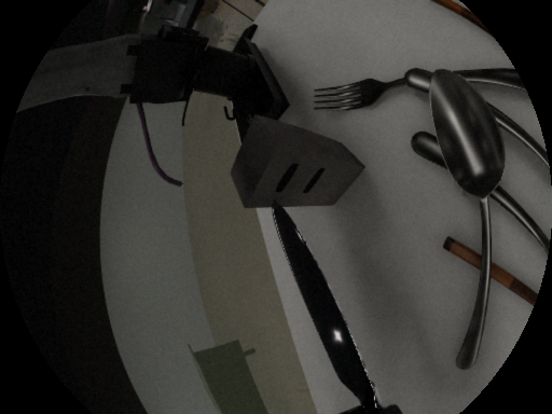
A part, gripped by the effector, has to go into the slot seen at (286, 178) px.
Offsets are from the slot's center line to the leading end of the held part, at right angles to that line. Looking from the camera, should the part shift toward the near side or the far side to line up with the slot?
Near side
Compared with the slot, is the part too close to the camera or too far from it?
Too far
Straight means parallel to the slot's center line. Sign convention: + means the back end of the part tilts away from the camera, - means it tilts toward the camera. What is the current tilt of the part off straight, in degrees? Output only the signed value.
-4
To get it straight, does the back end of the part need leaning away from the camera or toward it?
Away from the camera
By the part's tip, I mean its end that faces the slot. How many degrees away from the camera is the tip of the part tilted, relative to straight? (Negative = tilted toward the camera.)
4°
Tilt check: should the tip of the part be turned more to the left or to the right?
left
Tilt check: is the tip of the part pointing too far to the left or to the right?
right
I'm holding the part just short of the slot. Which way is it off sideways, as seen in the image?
Left.
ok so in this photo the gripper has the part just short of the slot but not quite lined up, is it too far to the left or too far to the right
too far to the left
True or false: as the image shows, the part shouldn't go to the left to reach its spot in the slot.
True
